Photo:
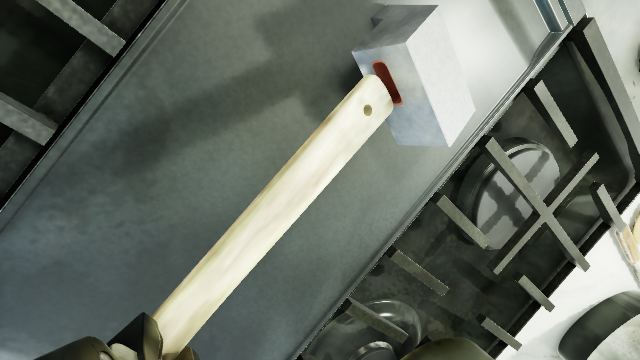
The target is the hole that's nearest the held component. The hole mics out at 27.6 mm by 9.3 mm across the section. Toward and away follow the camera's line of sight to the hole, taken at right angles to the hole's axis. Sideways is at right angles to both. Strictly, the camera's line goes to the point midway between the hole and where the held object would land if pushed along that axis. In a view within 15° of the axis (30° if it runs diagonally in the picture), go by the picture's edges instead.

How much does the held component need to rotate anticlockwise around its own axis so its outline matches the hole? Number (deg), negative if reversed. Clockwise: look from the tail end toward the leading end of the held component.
-6

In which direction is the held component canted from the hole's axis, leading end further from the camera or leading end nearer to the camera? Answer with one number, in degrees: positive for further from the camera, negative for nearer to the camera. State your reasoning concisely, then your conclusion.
Leading end at (382, 89)
50 mm back along its center line: (331, 148)
If it were straight, that would be at (331, 148)
The difference has a component of 0.0 px nearer to the camera
At about 0.95 px/mm, that's 0.0 / 0.95 = 0.0 mm
Its tail end leans asin(0.0 / 50) = 0° that way
Answer: 0

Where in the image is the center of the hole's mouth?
(387, 83)

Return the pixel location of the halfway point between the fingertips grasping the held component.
(150, 351)

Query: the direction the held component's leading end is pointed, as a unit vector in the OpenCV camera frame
[0.59, -0.70, 0.42]

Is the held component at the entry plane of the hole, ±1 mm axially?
No

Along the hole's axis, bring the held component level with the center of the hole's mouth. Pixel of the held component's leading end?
(385, 85)
